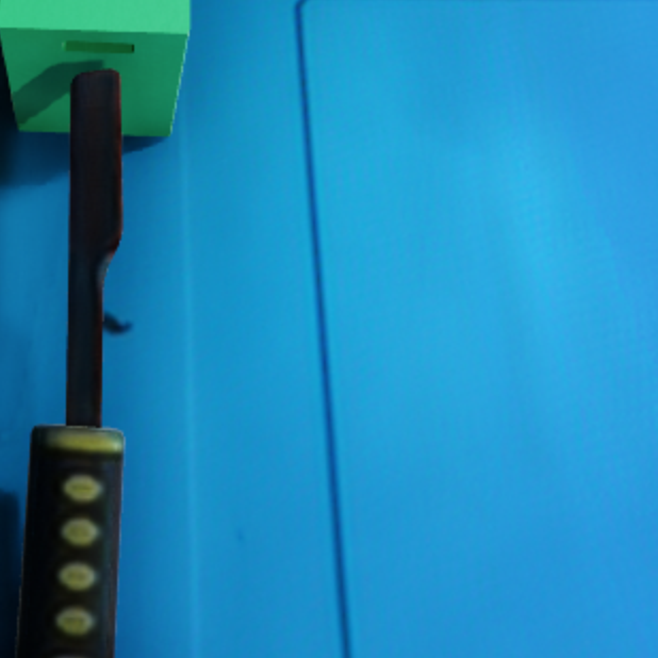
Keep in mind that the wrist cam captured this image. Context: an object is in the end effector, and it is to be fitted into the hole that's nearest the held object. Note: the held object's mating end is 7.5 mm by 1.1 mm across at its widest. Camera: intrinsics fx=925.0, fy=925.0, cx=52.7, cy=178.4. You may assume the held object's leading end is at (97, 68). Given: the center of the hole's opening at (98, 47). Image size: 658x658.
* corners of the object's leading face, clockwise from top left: (74, 66), (121, 68), (120, 71), (74, 68)
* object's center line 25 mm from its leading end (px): (87, 263)
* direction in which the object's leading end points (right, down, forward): [0.06, -0.97, 0.22]
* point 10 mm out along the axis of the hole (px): (94, 118)
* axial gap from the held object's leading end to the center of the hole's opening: 2.3 mm
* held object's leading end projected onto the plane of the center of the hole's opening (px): (98, 53)
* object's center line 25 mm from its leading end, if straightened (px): (87, 256)
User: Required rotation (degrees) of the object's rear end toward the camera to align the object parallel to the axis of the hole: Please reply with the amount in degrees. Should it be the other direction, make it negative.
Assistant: 8
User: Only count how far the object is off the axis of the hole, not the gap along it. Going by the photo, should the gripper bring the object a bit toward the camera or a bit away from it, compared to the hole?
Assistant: A bit toward the camera, 1.6 mm.
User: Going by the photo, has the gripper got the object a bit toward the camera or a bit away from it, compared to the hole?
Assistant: A bit away from the camera, 1.6 mm.
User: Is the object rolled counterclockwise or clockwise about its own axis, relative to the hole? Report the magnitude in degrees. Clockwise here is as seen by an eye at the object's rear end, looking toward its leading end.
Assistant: 3 degrees clockwise
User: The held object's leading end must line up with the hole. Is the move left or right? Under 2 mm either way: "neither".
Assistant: neither
